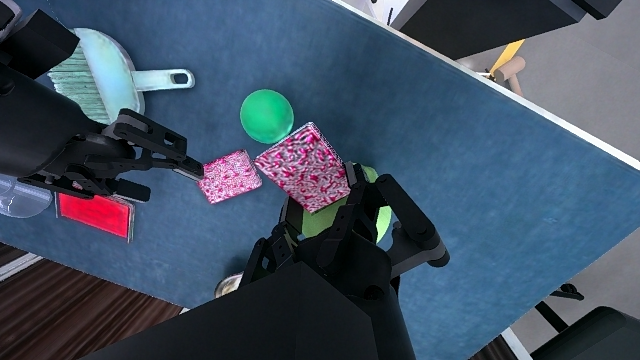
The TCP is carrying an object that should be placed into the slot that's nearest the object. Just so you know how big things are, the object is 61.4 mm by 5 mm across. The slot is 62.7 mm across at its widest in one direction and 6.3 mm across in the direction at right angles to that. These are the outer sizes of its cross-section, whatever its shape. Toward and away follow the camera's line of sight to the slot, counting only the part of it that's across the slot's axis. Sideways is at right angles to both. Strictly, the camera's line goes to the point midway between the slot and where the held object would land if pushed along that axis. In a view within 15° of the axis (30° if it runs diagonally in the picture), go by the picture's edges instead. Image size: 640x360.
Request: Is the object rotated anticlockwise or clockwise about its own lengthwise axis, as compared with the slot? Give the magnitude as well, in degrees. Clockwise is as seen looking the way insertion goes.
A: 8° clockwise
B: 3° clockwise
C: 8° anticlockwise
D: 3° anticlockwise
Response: B
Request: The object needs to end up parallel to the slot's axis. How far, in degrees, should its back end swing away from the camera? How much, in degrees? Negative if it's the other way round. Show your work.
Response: Leading end at (335, 200)
50 mm back along its center line: (307, 171)
If it were straight, that would be at (307, 175)
The difference has a component of 2.1 px further from the camera
At about 0.69 px/mm, that's 2.1 / 0.69 = 3.0 mm
Its back end leans asin(3.0 / 50) = 3° that way, so its leading end points nearer to the camera
So: -3
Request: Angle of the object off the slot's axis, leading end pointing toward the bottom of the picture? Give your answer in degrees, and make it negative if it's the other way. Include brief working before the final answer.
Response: Leading end at (335, 200)
50 mm back along its center line: (307, 171)
If it were straight, that would be at (307, 175)
The difference has a component of 2.8 px toward the top of the picture
At about 1.11 px/mm, that's 2.8 / 1.11 = 2.5 mm
Its back end leans asin(2.5 / 50) = 3° that way, so its leading end points toward the bottom of the picture
So: 3
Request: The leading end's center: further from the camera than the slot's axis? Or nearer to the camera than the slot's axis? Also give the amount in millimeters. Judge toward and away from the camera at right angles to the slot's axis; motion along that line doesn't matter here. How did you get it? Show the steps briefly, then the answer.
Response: Leading end at (335, 200), slot at (334, 200)
Gap along the axis ≈ 2.5 mm
Pushed straight in, it lands at (336, 201)
Its miss has a component of 2.0 px nearer to the camera
Scale that way ≈ 0.71 px/mm
Offset = 2.0 / 0.71 = 2.8 mm
So: 2.8 mm nearer
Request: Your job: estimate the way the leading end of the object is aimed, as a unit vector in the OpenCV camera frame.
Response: [0.54, 0.57, 0.61]
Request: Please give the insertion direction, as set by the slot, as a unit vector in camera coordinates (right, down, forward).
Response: [0.54, 0.51, 0.66]
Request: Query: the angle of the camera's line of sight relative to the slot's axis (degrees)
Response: 42
